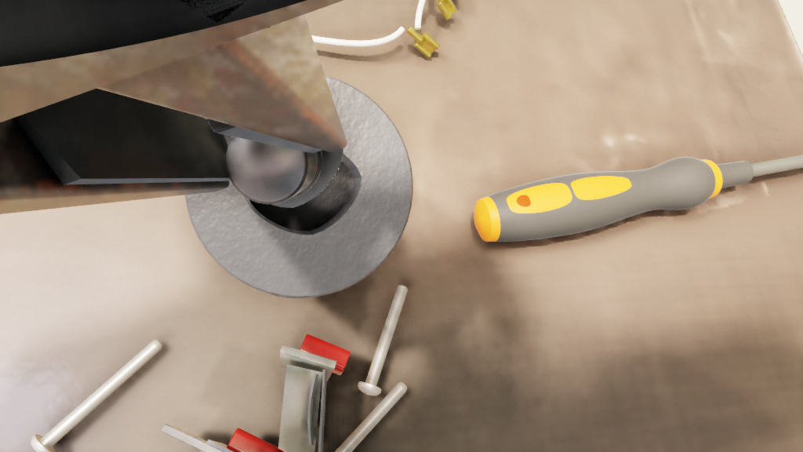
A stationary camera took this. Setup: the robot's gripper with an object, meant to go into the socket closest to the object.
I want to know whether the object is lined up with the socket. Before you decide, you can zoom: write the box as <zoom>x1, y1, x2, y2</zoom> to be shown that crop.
<zoom>130, 20, 390, 280</zoom>
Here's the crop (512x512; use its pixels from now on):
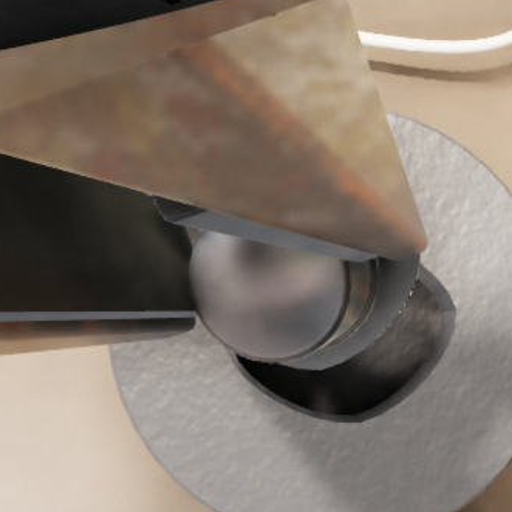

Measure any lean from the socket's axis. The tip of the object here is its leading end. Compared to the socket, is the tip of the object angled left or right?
Right.

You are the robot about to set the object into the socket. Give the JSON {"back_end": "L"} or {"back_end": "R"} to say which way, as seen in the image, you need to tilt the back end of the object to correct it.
{"back_end": "R"}

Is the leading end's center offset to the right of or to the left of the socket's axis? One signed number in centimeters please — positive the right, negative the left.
-0.42

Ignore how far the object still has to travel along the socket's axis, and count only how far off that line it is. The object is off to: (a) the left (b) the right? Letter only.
a

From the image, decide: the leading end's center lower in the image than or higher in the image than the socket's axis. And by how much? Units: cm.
0.58 cm higher

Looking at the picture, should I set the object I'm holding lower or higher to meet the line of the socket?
lower

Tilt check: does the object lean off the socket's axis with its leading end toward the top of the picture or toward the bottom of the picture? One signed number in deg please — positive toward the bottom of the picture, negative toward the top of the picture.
-8

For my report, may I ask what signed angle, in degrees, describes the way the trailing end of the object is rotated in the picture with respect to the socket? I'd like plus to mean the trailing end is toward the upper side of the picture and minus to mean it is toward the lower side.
-8°
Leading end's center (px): (305, 272)
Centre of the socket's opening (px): (342, 327)
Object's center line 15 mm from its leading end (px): (264, 283)
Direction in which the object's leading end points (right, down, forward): [0.04, -0.19, 0.98]
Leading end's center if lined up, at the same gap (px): (345, 326)
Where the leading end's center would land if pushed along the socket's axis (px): (304, 276)
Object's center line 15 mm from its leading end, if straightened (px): (306, 261)
